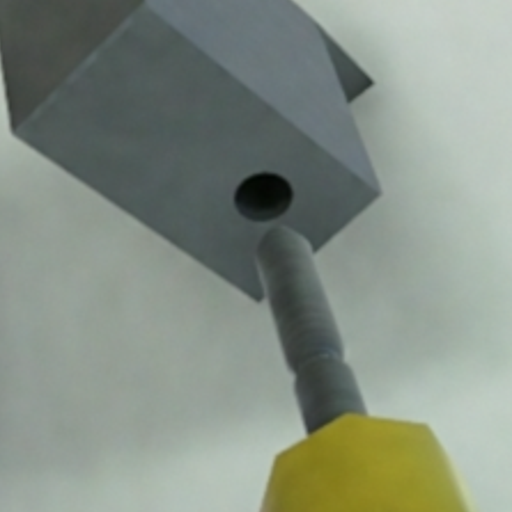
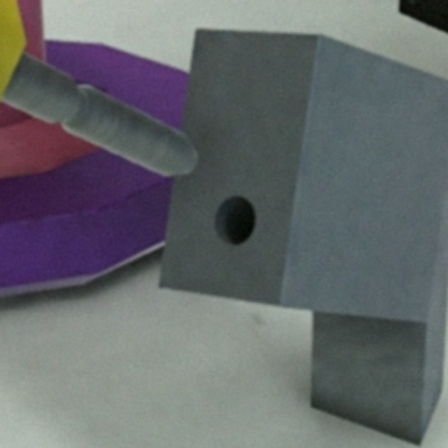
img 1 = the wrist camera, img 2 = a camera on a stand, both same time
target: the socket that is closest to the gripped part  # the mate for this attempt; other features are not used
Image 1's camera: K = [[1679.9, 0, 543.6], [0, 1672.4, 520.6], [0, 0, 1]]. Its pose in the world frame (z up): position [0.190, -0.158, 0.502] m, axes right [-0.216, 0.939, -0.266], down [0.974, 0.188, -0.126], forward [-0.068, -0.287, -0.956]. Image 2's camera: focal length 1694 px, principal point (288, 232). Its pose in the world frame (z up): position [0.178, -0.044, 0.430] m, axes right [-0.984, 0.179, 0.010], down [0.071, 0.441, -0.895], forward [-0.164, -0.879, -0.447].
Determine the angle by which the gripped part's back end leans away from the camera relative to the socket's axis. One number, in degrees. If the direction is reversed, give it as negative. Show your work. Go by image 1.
Leading end at (277, 238)
30 mm back along its center line: (325, 387)
If it were straight, that would be at (336, 423)
The difference has a component of 34.3 px toward the camera
At about 7.58 px/mm, that's 34.3 / 7.58 = 4.5 mm
Its back end leans asin(4.5 / 30) = 9° that way, so its leading end points away from the camera
Answer: -9
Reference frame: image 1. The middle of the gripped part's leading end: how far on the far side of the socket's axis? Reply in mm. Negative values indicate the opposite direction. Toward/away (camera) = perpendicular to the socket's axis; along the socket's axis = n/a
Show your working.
Image 1: leading end at (277, 238), socket at (263, 197)
Image 2: leading end at (187, 161), socket at (235, 220)
Let g be the gap along the axis, d the offset away from image 1's camera, and s the offset to the right in image 1
s ≈ 0.1 mm
In image 1 it looks 4.6 mm out along the axis: 0.59 g + 0.8 d = 4.6
In image 2 it looks -6.6 mm across the axis (down is positive): 0.88 d + 0.48 s = -6.6
Solving: g = 18.0 mm, d = -7.6 mm
Answer: -7.6
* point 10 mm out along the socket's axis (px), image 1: (279, 247)
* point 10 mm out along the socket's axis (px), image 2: (192, 213)
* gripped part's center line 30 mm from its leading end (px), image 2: (53, 96)
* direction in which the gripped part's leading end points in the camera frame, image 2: [0.46, 0.21, 0.86]
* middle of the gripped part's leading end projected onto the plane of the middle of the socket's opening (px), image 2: (264, 177)
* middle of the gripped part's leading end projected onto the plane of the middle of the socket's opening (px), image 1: (248, 145)
